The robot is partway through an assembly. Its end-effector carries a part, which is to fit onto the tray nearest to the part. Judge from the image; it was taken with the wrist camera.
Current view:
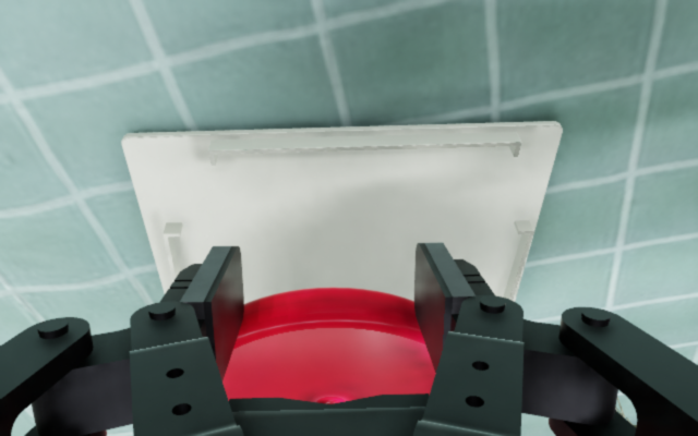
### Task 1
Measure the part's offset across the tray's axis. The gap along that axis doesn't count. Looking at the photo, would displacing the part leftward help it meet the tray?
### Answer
No
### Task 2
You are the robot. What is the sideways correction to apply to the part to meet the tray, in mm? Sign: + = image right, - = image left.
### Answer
+7 mm
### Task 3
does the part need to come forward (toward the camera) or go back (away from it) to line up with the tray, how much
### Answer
forward, 21 mm
